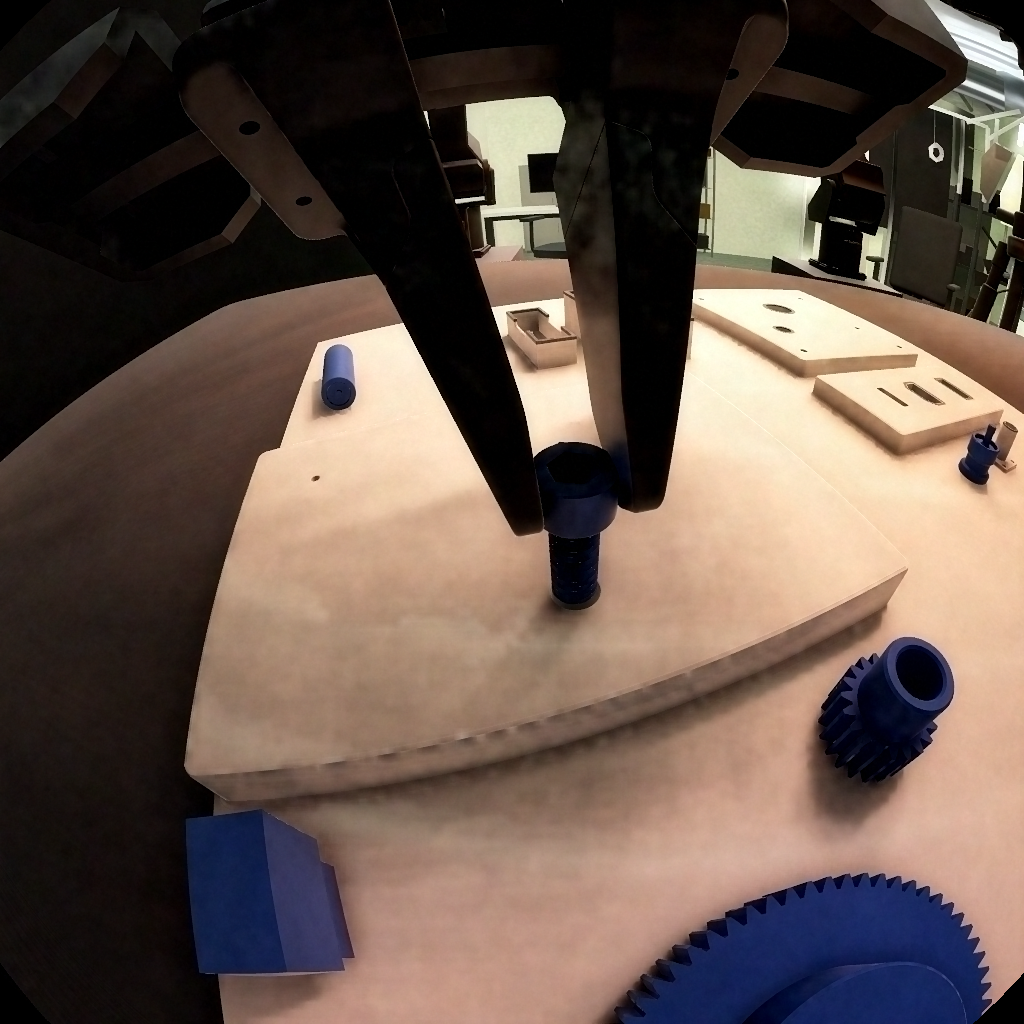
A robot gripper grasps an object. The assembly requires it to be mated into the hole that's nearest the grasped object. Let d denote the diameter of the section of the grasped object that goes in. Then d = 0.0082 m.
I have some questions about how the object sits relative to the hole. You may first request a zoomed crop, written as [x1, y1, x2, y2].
[510, 450, 710, 650]
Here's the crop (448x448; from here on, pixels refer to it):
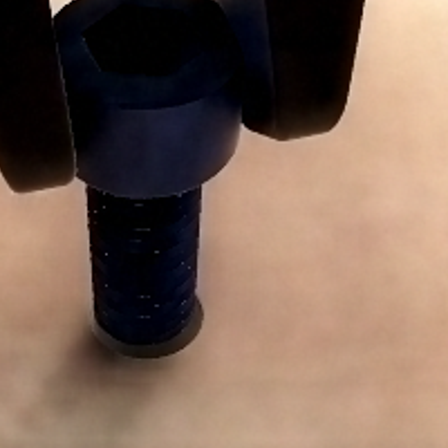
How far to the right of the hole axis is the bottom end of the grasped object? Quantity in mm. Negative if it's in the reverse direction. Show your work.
Bottom at x=144, y=307, hole at x=146, y=314
Gap along the axis ≈ 0.9 mm
Pushed straight in, it lands at x=143, y=315
Its miss has a component of 2.7 px left
Scale that way ≈ 12.26 px/mm
Offset = 2.7 / 12.26 = 0.2 mm
Answer: -0.2
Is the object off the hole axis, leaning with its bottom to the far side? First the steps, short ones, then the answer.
If it were straight, the object would be seen about 41° from end-on
It's seen about 36° from end-on
Its upper end leans 41 - 36 = 5° to the near side, so its bottom points to the far side
Answer: yes
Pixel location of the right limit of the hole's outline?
x=202, y=314
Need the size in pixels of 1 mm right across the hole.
12.3
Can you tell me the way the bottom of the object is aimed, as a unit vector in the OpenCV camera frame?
[0.09, 0.71, 0.70]
